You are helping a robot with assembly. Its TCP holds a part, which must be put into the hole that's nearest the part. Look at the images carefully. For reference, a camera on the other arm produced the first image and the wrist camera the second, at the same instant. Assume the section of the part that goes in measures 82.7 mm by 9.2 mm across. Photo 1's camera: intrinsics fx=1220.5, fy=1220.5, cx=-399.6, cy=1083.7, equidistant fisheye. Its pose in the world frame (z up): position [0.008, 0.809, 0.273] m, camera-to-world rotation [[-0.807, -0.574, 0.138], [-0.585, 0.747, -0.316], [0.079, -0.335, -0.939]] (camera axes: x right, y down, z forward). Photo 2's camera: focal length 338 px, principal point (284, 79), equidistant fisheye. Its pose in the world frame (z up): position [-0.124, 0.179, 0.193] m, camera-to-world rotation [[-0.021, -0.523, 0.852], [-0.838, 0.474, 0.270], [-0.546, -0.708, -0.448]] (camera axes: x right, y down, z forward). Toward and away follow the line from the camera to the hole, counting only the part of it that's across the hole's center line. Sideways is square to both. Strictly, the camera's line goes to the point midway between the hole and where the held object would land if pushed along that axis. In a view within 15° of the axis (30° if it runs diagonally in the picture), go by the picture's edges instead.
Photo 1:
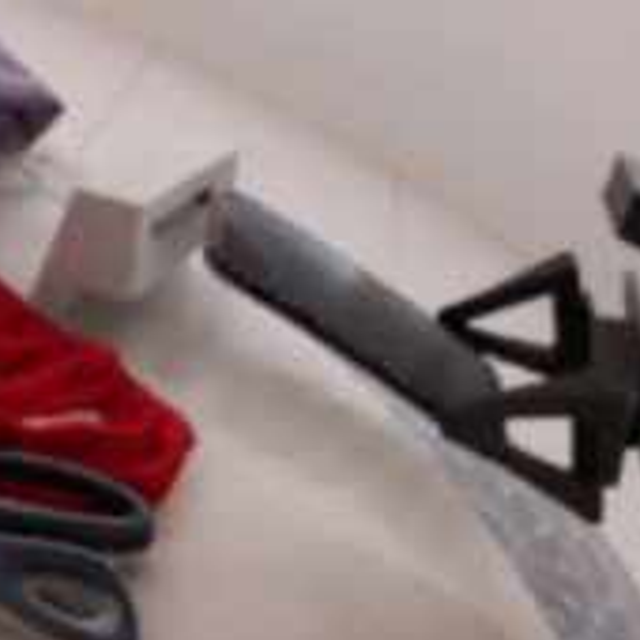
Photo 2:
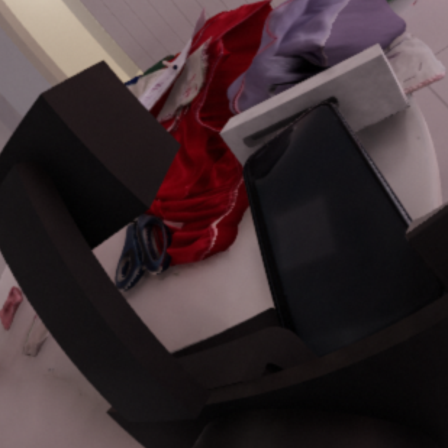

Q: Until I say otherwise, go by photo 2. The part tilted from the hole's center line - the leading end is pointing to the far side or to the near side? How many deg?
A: 1 degree to the near side
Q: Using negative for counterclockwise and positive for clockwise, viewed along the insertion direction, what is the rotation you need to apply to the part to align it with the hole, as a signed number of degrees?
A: +6°
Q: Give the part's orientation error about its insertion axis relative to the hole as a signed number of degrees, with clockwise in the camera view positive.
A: -6°
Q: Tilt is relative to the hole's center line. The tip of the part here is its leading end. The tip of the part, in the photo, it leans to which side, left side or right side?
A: left
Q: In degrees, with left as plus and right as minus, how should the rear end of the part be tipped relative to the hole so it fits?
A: +26°
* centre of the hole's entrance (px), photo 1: (182, 213)
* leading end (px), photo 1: (209, 222)
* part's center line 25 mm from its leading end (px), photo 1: (259, 251)
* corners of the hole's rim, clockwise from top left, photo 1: (151, 223), (211, 185), (208, 205), (148, 246)
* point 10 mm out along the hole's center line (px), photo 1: (203, 220)
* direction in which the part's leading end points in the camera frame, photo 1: [-0.90, -0.43, -0.01]
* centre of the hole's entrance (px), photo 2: (288, 124)
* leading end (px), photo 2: (284, 132)
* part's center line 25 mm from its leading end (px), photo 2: (294, 154)
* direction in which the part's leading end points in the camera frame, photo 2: [-0.24, -0.47, 0.85]
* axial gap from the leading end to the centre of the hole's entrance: 13 mm
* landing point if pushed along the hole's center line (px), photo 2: (288, 124)
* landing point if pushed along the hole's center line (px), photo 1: (181, 213)
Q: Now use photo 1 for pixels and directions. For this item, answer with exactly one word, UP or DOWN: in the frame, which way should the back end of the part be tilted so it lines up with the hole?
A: UP
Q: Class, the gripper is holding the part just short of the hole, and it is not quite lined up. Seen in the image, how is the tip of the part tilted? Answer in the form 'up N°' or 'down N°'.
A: up 13°
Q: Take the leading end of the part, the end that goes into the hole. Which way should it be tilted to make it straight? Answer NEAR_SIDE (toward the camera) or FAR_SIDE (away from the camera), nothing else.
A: FAR_SIDE
